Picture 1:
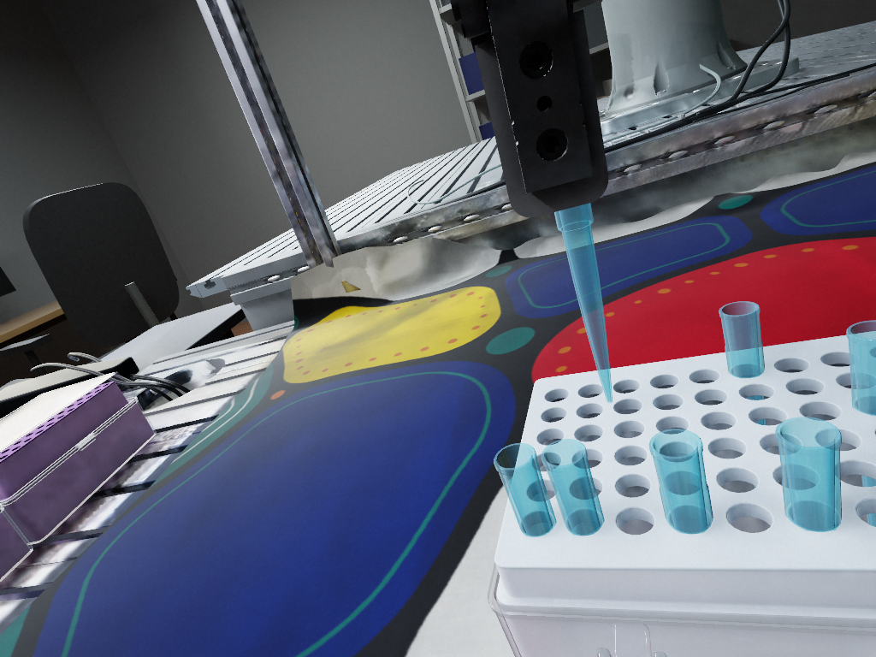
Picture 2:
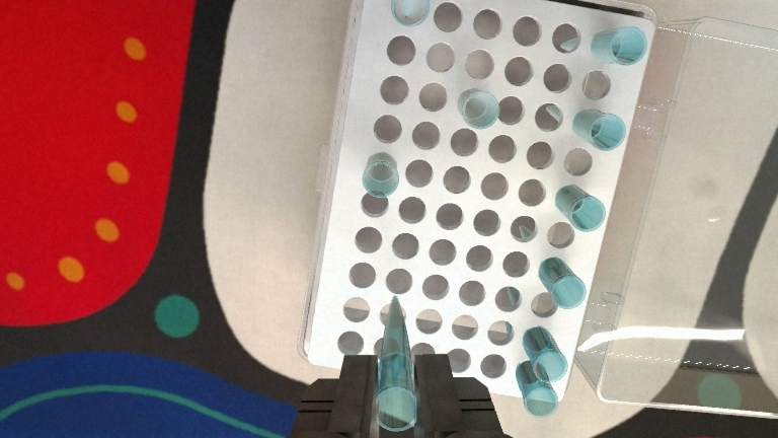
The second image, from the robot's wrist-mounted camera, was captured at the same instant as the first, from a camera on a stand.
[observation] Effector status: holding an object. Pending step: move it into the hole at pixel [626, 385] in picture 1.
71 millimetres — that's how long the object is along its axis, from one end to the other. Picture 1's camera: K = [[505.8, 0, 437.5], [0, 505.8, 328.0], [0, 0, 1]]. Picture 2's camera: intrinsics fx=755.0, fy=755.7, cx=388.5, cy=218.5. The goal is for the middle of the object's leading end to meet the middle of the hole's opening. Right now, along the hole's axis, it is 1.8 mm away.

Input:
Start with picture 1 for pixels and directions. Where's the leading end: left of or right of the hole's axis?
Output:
Left

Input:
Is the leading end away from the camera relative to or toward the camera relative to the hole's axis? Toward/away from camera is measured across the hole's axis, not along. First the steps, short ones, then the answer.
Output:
Picture 1: leading end at [609, 401], hole at [626, 385]
Picture 2: leading end at [395, 297], hole at [362, 275]
Let g be the gap along the axis, d the offset away from picture 1's camera, and s the offset to the right in picture 1
s ≈ -5.5 mm
In picture 1 it looks -3.6 mm out along the axis: 0.85 g + 0.53 d + 0.01 s = -3.6
In picture 2 it looks 9.8 mm across the axis (right is positive): -1.0 d - 0.03 s = 9.8
Solving: g = 1.8 mm, d = -9.6 mm
Final answer: Toward

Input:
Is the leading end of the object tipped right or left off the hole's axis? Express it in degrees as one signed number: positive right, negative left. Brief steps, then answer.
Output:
Leading end at [609, 401]
50 mm back along its center line: [577, 233]
If it were straight, that would be at [568, 236]
The difference has a component of 9.0 px right
At about 4.16 px/mm, that's 9.0 / 4.16 = 2.2 mm
Its back end leans asin(2.2 / 50) = 3° that way, so its leading end points left
Final answer: -3

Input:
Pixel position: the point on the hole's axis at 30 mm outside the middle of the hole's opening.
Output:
[605, 295]

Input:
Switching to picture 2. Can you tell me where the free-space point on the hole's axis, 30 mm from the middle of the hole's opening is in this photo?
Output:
[358, 313]

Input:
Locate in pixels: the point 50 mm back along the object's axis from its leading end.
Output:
[396, 366]

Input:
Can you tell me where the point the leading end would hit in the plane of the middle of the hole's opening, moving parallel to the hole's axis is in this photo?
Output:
[395, 295]

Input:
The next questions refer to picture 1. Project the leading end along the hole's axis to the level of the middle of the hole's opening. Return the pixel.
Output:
[611, 406]
